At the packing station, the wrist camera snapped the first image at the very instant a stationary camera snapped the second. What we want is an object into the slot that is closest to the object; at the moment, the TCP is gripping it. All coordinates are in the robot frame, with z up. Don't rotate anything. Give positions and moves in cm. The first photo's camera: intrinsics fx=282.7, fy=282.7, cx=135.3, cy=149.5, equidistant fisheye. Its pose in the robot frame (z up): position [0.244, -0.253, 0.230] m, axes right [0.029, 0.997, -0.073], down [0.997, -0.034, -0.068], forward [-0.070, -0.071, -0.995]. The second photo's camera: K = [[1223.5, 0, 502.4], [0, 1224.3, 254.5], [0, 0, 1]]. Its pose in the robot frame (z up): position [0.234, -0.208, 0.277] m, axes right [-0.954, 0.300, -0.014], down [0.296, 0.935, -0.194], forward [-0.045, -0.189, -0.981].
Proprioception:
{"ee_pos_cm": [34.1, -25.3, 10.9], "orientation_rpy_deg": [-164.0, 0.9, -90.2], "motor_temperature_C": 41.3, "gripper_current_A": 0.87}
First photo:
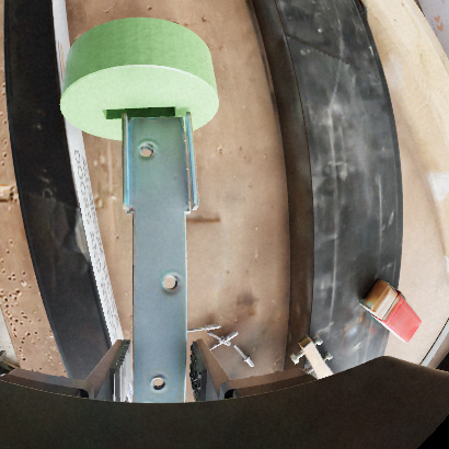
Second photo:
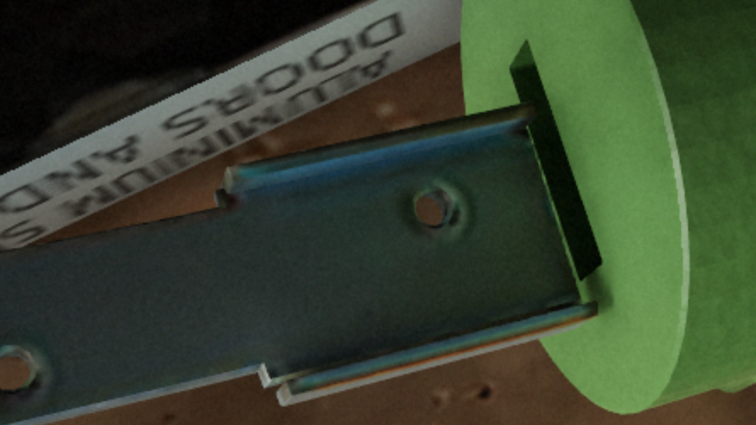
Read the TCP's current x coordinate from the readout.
34.1

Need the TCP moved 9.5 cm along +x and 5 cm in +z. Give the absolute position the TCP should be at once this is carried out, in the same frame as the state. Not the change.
[43.6, -25.3, 15.9]
